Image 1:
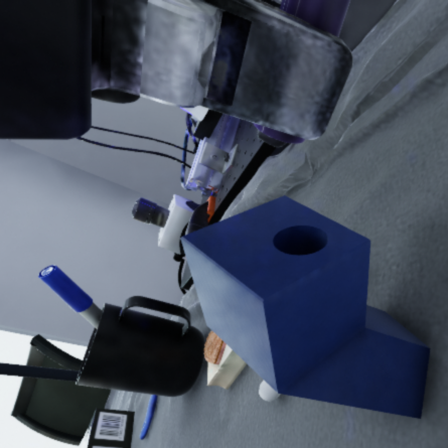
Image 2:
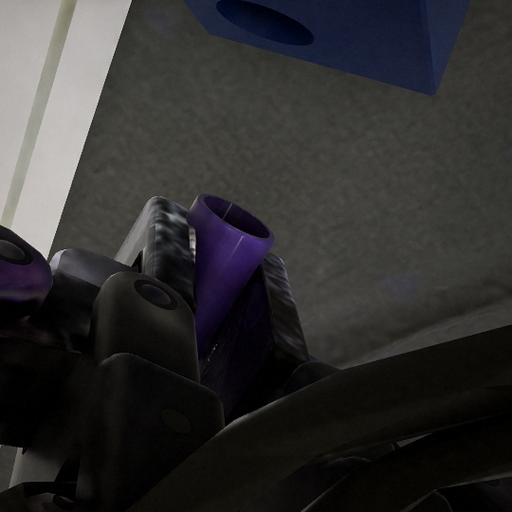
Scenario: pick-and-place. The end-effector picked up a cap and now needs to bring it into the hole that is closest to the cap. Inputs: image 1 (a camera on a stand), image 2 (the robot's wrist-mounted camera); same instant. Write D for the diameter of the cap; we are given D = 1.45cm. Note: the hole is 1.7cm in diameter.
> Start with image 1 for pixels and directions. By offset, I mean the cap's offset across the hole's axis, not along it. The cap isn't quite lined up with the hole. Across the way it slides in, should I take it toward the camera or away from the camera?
toward

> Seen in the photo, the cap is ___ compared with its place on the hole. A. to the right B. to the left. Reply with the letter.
B

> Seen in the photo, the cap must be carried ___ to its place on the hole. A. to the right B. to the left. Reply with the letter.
A

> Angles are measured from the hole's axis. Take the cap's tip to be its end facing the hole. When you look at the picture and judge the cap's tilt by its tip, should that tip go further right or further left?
The tip should go further right.

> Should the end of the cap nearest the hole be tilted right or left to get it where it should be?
right
